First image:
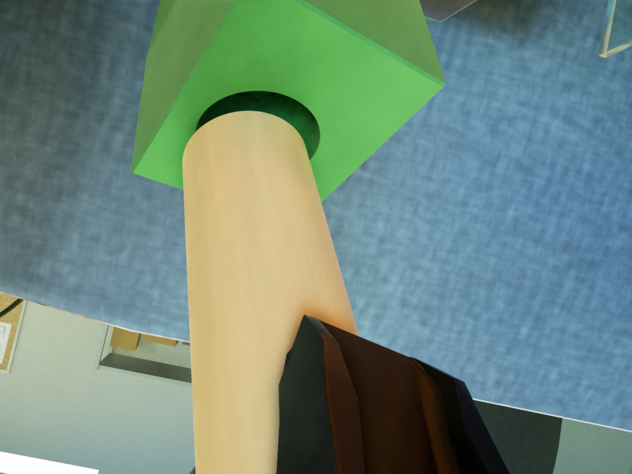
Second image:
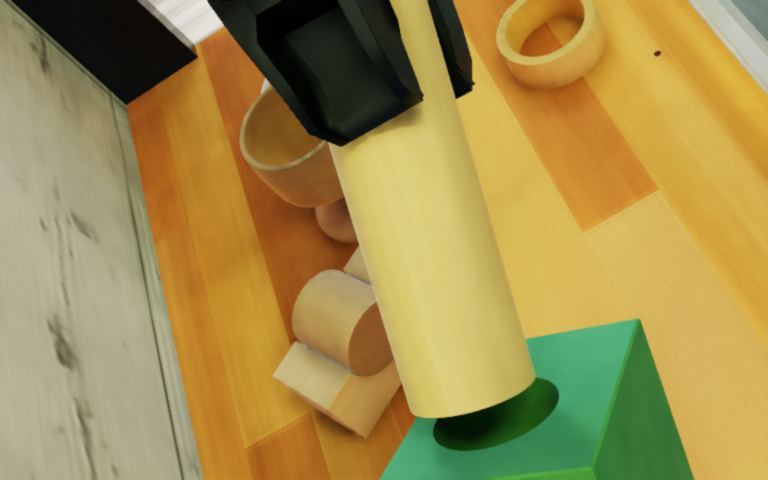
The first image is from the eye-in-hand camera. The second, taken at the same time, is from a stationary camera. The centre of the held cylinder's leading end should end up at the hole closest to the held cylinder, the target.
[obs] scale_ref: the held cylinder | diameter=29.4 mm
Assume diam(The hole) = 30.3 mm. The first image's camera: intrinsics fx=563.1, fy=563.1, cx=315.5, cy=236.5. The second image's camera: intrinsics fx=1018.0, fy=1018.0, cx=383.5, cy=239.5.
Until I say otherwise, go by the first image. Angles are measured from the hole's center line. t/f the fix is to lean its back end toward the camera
false
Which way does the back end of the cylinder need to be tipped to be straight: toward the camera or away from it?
The back end needs to be tipped away from the camera.
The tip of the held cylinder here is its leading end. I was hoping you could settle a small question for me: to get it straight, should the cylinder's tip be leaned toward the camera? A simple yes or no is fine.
Yes
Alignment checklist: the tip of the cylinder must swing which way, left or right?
right
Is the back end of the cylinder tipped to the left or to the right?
right
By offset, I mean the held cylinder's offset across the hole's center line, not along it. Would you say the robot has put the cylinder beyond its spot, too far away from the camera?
Yes
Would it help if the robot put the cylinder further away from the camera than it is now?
No
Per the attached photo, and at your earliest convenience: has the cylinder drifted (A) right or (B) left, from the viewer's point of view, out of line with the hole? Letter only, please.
B
